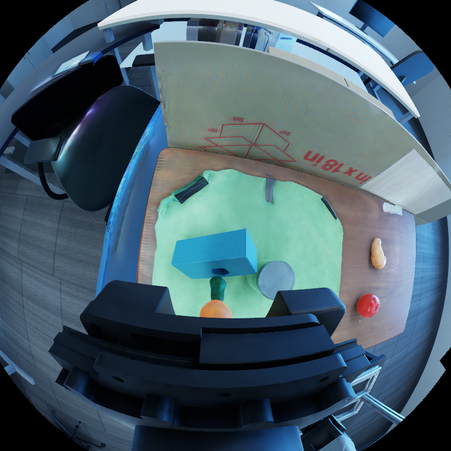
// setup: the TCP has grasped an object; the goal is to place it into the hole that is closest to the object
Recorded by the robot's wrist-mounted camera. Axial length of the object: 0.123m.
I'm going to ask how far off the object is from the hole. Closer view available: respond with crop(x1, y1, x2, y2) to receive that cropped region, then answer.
crop(150, 230, 250, 330)
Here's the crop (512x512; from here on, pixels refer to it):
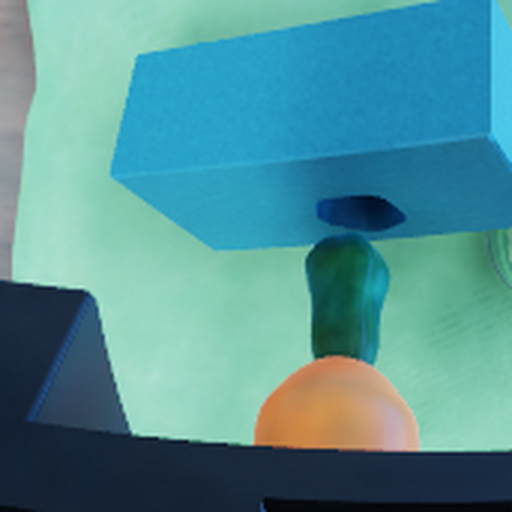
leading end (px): (347, 245)
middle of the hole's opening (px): (360, 213)
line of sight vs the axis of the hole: 68°
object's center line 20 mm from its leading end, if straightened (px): (339, 337)
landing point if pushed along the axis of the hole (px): (349, 224)
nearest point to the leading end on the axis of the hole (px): (358, 235)
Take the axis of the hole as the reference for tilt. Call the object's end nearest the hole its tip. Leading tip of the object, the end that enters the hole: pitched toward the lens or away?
Away
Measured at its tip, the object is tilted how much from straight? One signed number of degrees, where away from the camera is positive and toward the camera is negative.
+18°
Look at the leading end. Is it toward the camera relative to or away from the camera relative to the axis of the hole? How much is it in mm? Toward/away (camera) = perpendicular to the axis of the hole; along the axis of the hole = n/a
away, 6 mm
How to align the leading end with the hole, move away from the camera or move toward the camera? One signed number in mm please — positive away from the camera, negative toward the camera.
-6
